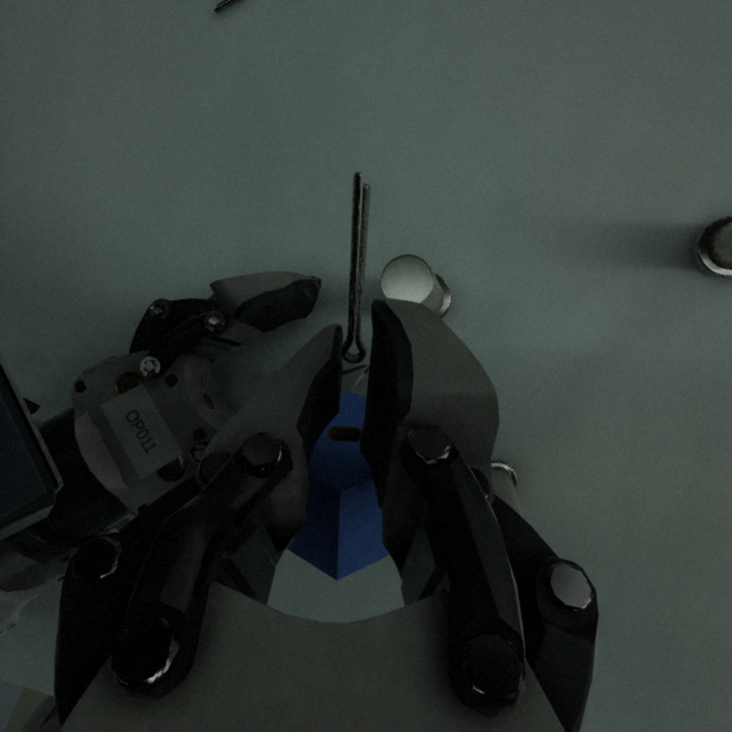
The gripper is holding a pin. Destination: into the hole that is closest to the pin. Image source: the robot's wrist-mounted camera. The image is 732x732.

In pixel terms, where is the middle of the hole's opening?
[345, 434]
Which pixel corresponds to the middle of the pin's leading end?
[353, 362]
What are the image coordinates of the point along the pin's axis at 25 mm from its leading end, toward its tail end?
[356, 287]
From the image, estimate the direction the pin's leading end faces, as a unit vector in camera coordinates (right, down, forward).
[-0.06, 0.79, 0.60]
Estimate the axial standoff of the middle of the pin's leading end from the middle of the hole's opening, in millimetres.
32 mm
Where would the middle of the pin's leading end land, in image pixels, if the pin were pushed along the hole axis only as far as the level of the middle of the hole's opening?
[349, 440]
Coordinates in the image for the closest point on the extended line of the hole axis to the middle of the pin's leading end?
[348, 356]
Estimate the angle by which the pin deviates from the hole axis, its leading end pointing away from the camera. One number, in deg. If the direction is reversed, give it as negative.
3.7
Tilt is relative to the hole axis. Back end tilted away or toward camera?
toward
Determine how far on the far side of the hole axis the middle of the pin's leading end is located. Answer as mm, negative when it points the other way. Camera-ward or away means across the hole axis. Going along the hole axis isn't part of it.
-3
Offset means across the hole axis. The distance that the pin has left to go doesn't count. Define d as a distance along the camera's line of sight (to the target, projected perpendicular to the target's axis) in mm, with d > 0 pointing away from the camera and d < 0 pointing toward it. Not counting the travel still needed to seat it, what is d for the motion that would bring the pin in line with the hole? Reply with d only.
3
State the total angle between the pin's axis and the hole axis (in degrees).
3.7 degrees
